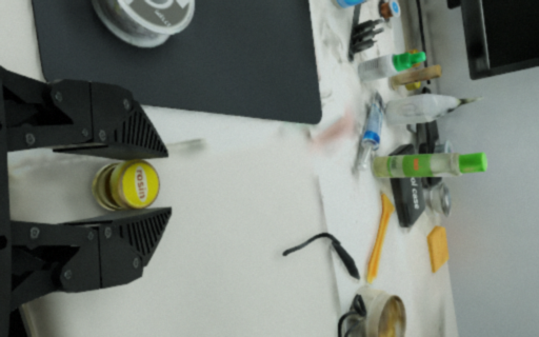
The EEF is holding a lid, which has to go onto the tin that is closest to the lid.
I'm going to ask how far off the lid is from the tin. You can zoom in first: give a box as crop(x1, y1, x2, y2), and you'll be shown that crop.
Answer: crop(80, 130, 190, 240)
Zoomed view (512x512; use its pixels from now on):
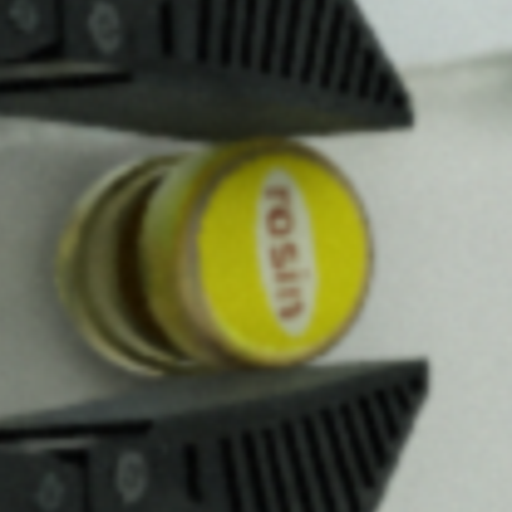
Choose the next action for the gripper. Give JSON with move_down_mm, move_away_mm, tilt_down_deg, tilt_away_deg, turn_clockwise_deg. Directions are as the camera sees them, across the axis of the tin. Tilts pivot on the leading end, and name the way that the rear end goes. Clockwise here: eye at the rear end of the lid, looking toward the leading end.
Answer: {"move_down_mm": 0.6, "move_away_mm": -2.3, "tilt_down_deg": 1, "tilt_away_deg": -14, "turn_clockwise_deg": 0}
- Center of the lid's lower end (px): (245, 255)
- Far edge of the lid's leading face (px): (338, 249)
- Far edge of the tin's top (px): (312, 255)
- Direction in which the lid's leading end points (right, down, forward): [-0.85, 0.08, 0.52]
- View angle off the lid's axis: 37 degrees
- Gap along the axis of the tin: 4.5 mm
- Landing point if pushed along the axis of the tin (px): (230, 256)
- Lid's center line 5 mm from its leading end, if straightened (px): (261, 254)
